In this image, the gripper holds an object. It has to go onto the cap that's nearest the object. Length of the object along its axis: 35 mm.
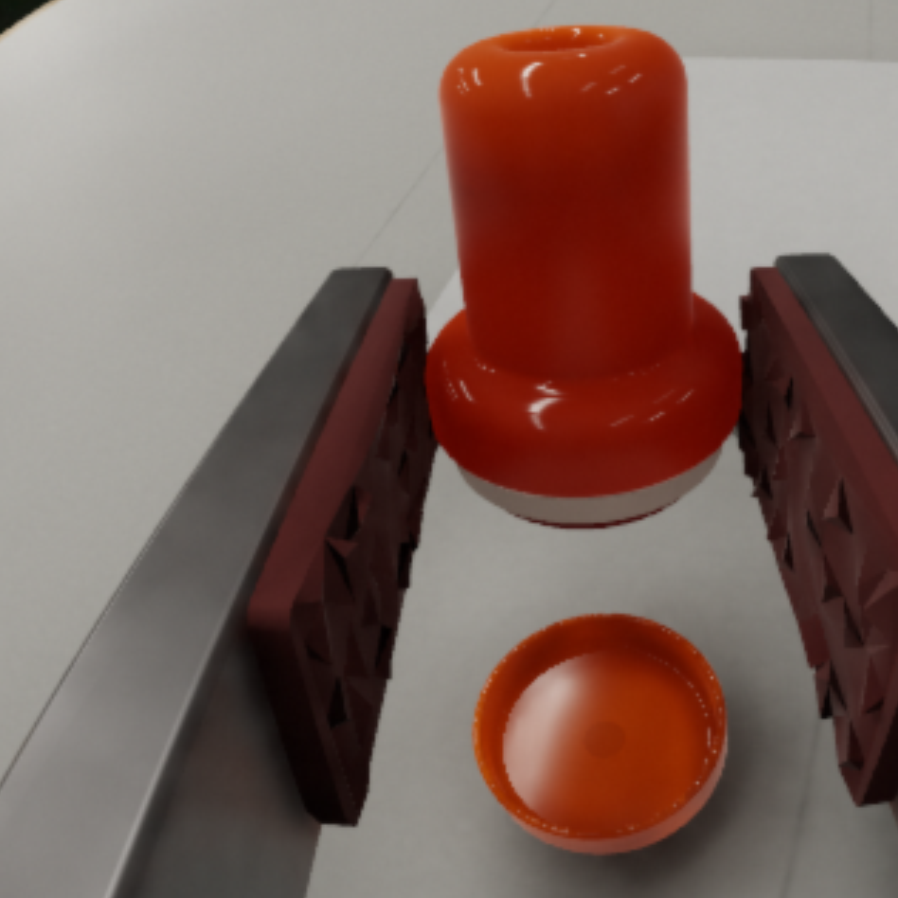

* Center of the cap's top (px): [596, 719]
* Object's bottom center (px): [589, 453]
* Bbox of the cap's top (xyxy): [470, 611, 726, 839]
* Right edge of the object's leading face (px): [710, 432]
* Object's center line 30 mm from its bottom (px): [564, 112]
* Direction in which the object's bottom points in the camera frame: [0.07, 0.91, 0.41]
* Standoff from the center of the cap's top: 24.3 mm
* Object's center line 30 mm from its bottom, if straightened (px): [521, 155]
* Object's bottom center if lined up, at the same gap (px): [553, 600]
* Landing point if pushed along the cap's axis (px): [621, 594]
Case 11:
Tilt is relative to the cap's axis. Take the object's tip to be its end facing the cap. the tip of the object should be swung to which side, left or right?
right
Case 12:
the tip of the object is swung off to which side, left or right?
left
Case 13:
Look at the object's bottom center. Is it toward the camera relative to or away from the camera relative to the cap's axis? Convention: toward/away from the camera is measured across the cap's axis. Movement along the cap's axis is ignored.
Away
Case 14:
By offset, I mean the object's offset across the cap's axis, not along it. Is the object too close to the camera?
No.
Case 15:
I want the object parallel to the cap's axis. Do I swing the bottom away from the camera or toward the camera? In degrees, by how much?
Away, 12°
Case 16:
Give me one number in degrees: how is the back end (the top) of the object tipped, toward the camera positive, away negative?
-12°
